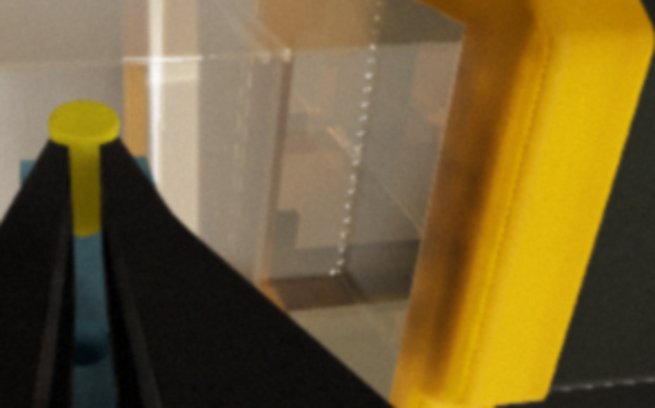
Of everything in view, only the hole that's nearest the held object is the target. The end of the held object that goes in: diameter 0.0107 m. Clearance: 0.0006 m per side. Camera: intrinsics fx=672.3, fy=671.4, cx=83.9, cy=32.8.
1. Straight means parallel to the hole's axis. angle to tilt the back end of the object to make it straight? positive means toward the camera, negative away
-8°
